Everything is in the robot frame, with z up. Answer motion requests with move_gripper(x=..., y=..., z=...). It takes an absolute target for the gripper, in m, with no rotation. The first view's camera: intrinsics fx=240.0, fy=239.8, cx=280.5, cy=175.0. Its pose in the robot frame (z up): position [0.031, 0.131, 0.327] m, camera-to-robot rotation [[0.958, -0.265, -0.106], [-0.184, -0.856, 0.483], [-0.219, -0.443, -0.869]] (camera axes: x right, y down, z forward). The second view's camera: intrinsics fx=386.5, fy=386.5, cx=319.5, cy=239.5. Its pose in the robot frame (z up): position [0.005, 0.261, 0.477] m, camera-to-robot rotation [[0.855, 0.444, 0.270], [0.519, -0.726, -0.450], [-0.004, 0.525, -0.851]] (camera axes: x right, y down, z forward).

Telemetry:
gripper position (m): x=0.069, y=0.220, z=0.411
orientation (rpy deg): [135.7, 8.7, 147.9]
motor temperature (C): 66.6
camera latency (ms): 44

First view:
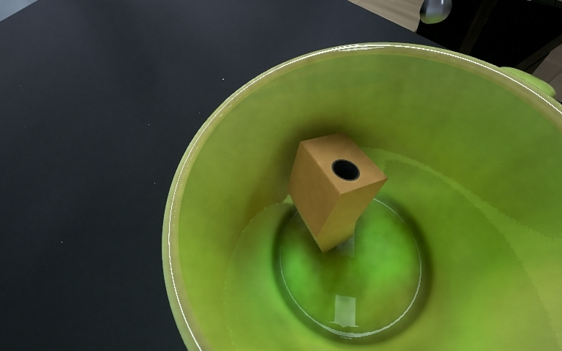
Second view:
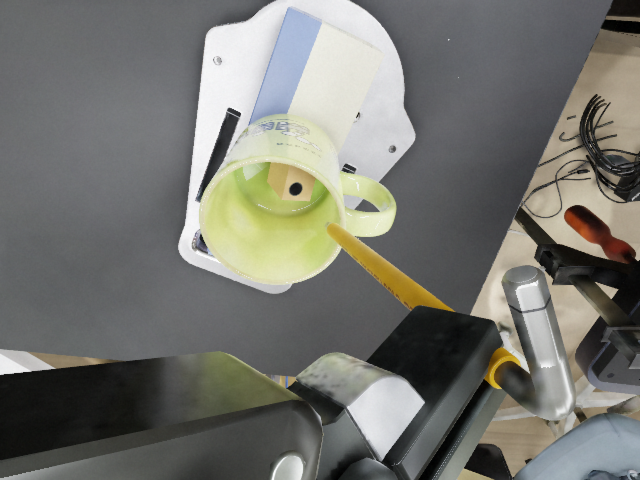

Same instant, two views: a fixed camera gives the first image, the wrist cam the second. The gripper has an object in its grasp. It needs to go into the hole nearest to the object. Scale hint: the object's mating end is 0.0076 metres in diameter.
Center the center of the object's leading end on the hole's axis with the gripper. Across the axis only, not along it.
move_gripper(x=0.068, y=0.221, z=0.411)
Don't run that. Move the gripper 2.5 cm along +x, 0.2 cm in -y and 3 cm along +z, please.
move_gripper(x=0.094, y=0.218, z=0.441)
